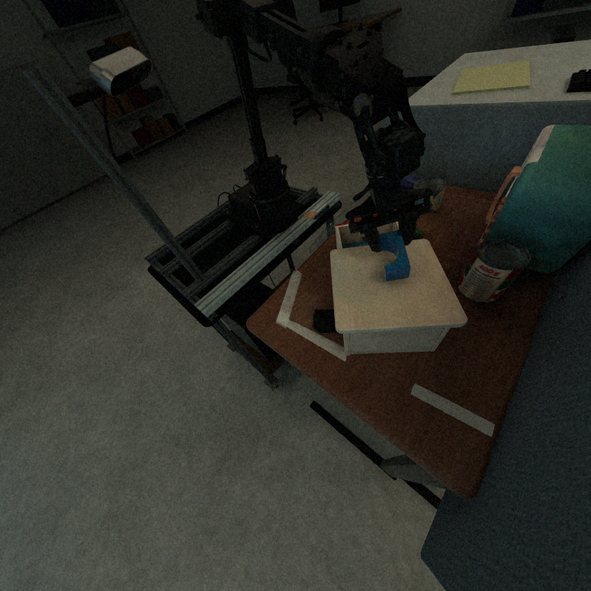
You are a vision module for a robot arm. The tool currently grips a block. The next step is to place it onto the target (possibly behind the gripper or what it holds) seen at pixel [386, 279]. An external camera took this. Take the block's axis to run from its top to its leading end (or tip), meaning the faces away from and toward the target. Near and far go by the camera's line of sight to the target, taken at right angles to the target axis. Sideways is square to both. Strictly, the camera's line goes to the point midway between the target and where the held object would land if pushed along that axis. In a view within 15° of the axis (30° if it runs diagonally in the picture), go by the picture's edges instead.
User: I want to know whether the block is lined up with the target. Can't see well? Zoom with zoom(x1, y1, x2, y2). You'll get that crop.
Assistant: zoom(280, 130, 560, 410)
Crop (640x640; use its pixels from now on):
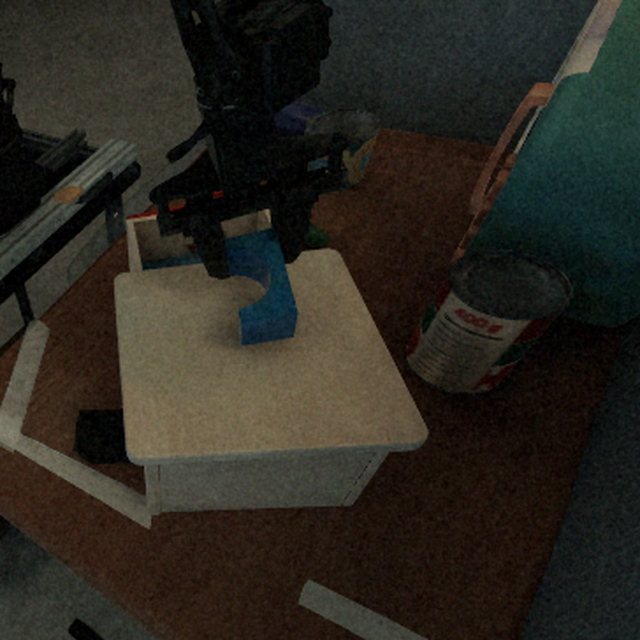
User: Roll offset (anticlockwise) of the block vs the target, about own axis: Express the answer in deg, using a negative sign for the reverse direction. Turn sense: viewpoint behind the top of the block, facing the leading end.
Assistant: 0
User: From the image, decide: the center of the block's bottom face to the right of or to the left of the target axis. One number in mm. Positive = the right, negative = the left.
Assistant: +3
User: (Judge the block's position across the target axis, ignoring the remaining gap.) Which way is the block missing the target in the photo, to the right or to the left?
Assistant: It's missing it to the right.
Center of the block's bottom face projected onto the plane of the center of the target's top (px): [255, 312]
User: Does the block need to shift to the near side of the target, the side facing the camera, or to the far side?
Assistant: near
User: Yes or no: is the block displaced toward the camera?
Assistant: No
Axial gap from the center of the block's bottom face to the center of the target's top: 12 mm
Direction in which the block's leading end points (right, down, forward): [0.34, 0.39, 0.86]
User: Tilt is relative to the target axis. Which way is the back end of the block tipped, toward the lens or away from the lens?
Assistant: Toward the lens
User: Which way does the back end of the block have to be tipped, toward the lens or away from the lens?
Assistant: Away from the lens
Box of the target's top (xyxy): [113, 245, 434, 458]
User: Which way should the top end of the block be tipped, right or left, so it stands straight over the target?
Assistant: It should be tipped right.
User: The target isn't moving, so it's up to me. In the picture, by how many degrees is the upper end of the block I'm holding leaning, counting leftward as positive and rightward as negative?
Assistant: 4°
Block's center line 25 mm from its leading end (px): [258, 277]
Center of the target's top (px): [243, 341]
